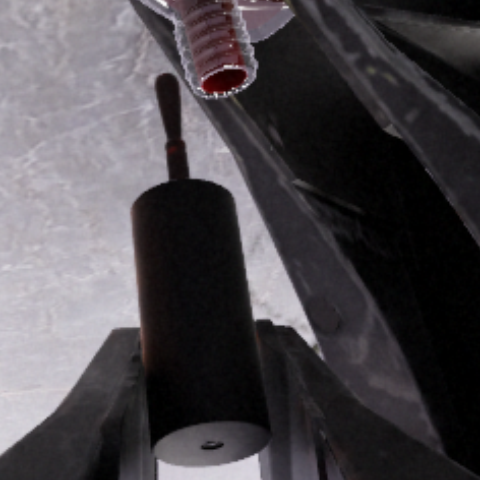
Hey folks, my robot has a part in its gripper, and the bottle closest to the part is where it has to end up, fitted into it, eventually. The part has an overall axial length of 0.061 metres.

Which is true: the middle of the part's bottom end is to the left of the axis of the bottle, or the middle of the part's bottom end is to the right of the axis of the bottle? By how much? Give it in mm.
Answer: Left, 8.9 mm
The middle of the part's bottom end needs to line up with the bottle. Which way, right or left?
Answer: Right
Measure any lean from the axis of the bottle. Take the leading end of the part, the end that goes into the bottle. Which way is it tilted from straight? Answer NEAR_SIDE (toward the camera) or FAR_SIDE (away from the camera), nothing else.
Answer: FAR_SIDE
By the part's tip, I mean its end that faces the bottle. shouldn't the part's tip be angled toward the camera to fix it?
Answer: yes
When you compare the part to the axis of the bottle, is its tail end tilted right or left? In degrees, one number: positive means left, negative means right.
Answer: 4
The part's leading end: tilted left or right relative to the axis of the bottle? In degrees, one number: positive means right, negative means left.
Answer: 4
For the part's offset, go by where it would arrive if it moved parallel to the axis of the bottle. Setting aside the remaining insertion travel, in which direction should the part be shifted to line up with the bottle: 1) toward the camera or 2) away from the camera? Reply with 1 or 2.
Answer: 2
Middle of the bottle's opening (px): [224, 81]
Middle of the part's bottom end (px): [166, 78]
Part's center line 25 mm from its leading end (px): [182, 210]
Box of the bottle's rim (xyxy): [202, 69, 246, 92]
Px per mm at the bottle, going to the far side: 2.9
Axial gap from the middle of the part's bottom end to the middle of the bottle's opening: 1.3 mm
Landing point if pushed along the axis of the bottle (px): [164, 71]
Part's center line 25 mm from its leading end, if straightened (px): [199, 226]
